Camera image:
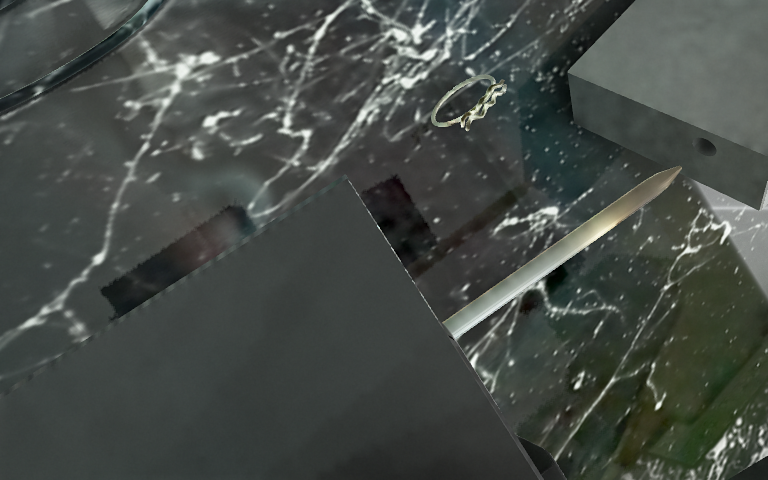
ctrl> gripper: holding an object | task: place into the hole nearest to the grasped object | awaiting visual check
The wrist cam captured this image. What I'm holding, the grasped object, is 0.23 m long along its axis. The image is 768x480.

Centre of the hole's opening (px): (704, 147)
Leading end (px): (680, 167)
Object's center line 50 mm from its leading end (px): (524, 278)
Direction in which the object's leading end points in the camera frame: [0.82, -0.55, 0.14]
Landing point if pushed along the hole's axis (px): (693, 153)

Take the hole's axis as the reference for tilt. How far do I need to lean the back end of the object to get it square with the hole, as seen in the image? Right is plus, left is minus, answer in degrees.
12°

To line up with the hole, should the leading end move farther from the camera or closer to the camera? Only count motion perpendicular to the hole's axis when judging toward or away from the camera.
Closer

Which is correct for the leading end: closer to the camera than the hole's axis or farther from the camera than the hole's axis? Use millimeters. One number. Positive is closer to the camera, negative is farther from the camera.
-5

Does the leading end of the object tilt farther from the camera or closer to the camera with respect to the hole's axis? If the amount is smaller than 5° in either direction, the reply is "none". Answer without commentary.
none

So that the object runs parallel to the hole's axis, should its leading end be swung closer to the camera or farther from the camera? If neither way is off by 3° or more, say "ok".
ok
